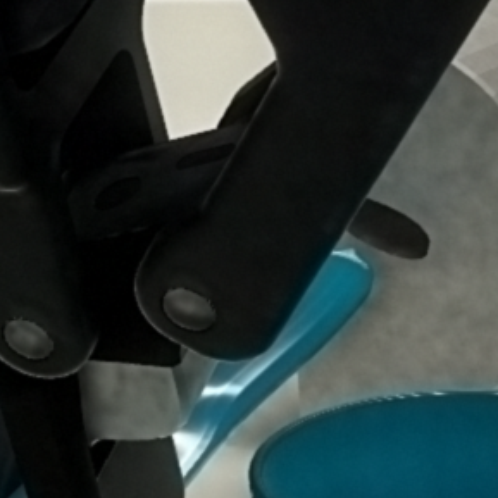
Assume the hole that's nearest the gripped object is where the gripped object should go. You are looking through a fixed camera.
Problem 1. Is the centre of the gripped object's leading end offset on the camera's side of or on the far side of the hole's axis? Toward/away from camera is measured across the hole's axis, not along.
far side
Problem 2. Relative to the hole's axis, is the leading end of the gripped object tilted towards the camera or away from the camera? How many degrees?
away, 8°
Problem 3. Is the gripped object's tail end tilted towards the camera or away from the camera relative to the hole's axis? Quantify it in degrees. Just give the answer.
towards, 8°
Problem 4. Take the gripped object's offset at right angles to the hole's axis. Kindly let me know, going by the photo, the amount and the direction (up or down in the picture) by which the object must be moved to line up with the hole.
Up, 1.6 mm
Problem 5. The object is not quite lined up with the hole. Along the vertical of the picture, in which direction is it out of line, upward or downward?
Downward
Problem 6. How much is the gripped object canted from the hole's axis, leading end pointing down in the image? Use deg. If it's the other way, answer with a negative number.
-9
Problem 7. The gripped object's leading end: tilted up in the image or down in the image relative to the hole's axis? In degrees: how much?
up, 9°
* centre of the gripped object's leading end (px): (352, 255)
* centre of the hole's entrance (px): (381, 227)
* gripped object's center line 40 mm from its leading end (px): (228, 371)
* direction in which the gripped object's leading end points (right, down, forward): [0.45, -0.38, 0.81]
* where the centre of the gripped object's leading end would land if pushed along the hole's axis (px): (361, 250)
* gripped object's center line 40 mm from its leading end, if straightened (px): (172, 343)
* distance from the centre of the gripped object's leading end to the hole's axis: 4.9 mm
